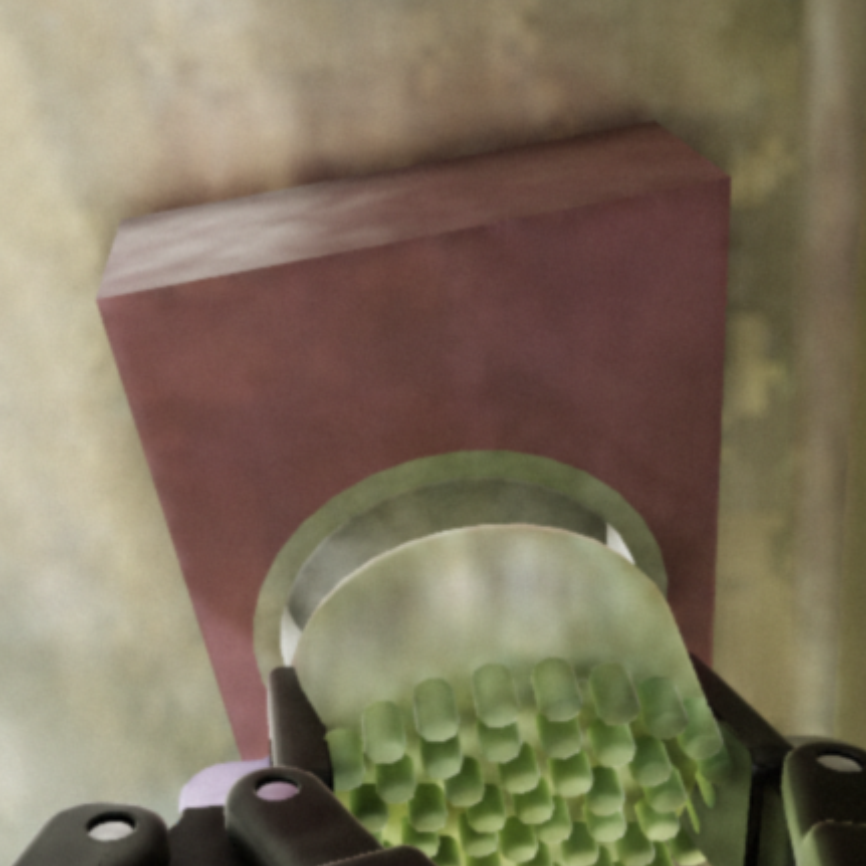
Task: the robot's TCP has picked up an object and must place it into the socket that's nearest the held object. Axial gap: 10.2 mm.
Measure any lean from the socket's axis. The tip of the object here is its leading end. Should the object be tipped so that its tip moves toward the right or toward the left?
Its tip should move toward the left.
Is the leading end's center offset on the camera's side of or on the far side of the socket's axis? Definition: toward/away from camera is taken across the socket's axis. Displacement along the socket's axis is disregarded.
camera's side
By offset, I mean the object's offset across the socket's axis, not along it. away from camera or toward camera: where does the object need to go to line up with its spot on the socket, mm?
away from camera, 4.8 mm
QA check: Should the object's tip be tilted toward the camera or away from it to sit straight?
The tip should be tilted 9.8° away from the camera.
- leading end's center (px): (476, 646)
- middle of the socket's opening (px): (461, 631)
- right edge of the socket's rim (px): (640, 585)
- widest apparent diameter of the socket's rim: 364 px
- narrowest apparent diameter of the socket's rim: 277 px
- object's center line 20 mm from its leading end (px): (497, 750)
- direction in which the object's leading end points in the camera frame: [-0.07, -0.69, 0.72]
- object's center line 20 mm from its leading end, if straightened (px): (500, 734)
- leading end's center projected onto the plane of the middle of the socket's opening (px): (465, 607)
